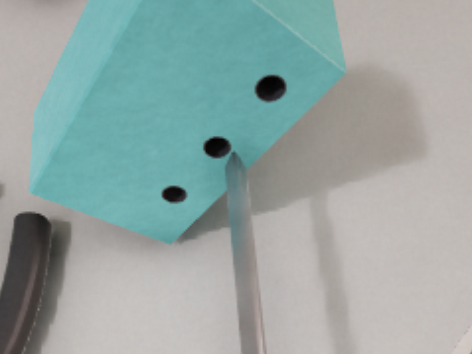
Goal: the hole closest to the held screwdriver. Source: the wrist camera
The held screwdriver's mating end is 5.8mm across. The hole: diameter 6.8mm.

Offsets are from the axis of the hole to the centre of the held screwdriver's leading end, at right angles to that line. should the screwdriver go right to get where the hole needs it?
no
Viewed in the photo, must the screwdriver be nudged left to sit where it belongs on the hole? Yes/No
Yes
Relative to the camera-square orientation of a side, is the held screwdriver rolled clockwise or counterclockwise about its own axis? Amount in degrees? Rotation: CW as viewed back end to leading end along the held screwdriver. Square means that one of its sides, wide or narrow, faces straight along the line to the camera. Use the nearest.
Hard to tell from this view: somewhere between 17 deg counterclockwise and 45 deg counterclockwise. I'd look again from closer, or from another side.
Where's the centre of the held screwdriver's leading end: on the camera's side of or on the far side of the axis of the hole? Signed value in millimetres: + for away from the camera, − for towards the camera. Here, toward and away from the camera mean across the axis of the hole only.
-0.2
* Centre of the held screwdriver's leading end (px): [234, 153]
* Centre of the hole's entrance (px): [217, 147]
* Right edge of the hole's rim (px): [229, 146]
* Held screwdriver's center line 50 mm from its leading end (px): [250, 318]
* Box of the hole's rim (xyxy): [204, 137, 229, 157]
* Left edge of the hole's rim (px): [204, 148]
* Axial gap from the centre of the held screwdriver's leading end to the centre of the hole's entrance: 2.4 mm
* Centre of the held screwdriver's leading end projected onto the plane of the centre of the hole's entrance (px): [233, 145]
